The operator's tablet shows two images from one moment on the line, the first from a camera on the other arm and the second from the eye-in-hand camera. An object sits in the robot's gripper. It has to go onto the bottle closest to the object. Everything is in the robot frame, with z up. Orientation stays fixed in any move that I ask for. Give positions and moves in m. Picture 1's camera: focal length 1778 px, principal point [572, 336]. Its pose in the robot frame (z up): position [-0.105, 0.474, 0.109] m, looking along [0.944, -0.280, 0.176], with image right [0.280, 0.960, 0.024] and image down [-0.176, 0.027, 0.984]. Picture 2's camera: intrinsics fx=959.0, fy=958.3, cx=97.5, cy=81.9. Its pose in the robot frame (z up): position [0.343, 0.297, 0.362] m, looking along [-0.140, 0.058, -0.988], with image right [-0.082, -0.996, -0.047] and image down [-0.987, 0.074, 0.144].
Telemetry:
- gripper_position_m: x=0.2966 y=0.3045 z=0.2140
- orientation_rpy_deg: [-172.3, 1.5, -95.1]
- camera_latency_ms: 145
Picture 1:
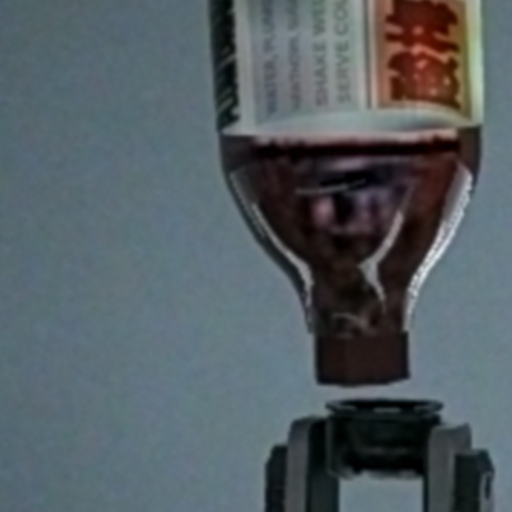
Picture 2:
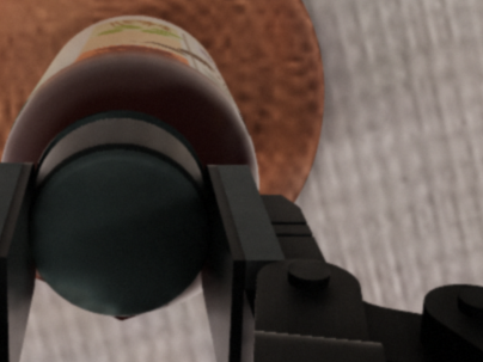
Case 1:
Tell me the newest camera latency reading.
145 ms
